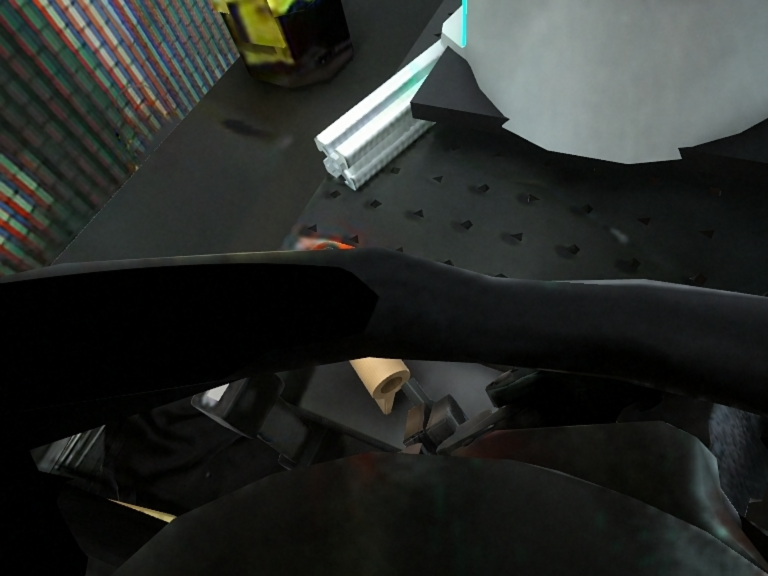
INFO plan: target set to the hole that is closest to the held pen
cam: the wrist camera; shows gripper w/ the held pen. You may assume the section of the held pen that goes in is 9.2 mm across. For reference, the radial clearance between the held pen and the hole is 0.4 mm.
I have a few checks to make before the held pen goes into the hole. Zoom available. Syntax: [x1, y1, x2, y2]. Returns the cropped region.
[340, 310, 440, 410]
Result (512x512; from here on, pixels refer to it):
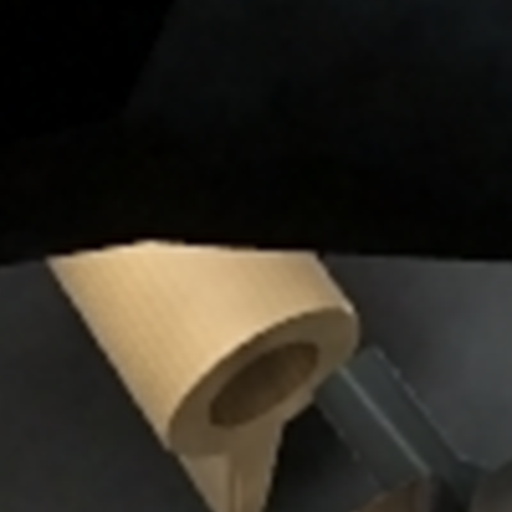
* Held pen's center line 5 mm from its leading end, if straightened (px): (381, 424)
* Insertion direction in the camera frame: [-0.51, -0.67, 0.54]
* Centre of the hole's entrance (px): (264, 384)
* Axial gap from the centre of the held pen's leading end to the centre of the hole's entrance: 5.9 mm

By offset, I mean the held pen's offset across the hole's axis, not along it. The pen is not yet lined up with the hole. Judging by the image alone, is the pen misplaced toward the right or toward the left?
Toward the right

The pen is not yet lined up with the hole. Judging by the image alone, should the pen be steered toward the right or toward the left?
Toward the left
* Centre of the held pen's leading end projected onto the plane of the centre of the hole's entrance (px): (301, 310)
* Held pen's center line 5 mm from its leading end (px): (385, 426)

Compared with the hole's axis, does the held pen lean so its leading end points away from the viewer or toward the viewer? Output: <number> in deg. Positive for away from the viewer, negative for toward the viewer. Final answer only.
-13.1

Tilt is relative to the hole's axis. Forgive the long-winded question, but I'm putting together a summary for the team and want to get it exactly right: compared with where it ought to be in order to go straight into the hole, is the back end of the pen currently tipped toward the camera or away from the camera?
Away

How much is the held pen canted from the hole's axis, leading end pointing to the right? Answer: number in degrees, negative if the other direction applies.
-2.0
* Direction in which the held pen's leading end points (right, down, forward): [-0.59, -0.74, 0.33]
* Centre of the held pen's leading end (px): (343, 371)

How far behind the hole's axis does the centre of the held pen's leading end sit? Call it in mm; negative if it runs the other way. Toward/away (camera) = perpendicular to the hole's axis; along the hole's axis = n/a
-7.5

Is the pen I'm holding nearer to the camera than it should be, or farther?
It's nearer than it should be.
